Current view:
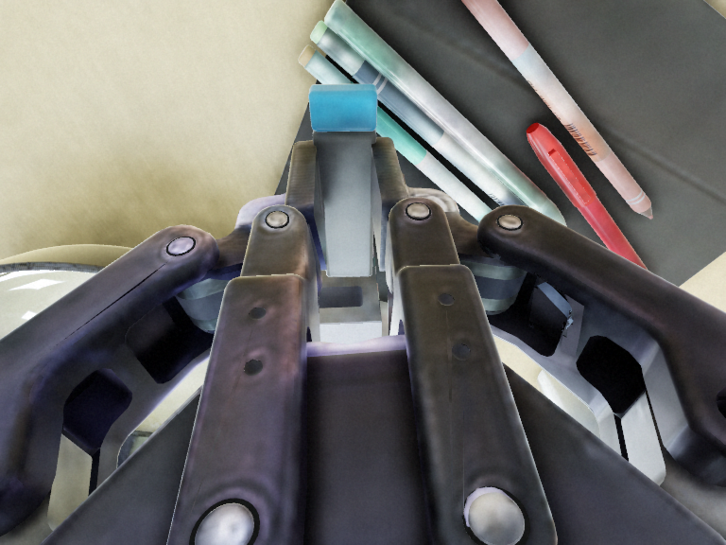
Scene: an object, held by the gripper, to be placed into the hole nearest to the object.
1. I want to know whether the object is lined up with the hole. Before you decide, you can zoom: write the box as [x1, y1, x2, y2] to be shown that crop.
[230, 50, 520, 340]
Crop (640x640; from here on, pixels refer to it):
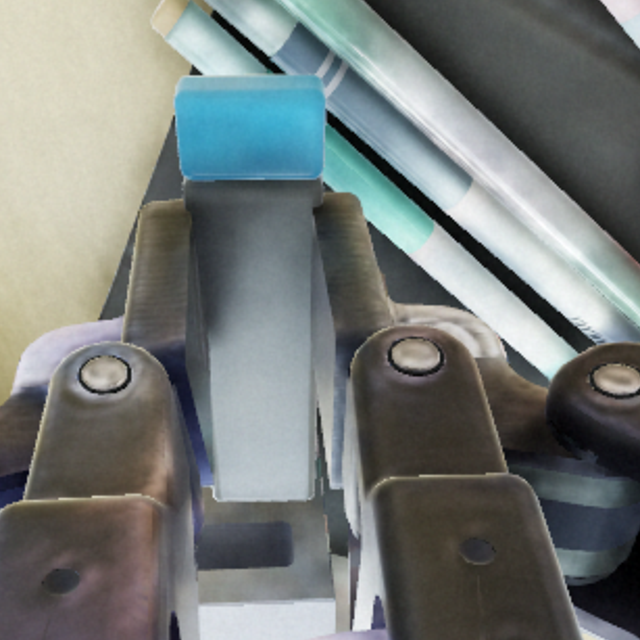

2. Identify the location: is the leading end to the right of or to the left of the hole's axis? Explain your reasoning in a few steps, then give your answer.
Leading end at (263, 490), hole at (231, 545)
Gap along the axis ≈ 11.9 mm
Pushed straight in, it lands at (266, 537)
Its miss has a component of 35.1 px right
Scale that way ≈ 5.29 px/mm
Offset = 35.1 / 5.29 = 6.6 mm
Answer: right

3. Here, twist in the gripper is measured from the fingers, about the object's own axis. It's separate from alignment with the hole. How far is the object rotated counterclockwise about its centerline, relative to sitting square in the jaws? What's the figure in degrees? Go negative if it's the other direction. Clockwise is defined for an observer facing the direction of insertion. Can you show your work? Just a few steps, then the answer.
Across its leading end, its midline runs from (213, 490) to (314, 489)
Square in the fingers, that would run from (213, 492) to (313, 487)
So it's rolled about 2° clockwise
Answer: -2

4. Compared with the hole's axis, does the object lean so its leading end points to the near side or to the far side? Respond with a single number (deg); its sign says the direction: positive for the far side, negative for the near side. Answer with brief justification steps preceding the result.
If it were straight, the object would be seen about 49° from end-on
It's seen about 43° from end-on
Its tail end leans 49 - 43 = 6° to the near side, so its leading end points to the far side
Answer: 6

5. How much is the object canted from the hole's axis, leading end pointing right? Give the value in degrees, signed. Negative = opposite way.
0
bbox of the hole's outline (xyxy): [166, 521, 295, 571]
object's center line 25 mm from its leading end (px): (260, 383)
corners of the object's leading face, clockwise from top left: (214, 476), (313, 475), (314, 503), (213, 505)
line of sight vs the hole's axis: 46°
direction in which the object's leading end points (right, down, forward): [0.00, 0.68, 0.74]
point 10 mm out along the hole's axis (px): (228, 505)
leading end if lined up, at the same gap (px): (227, 498)
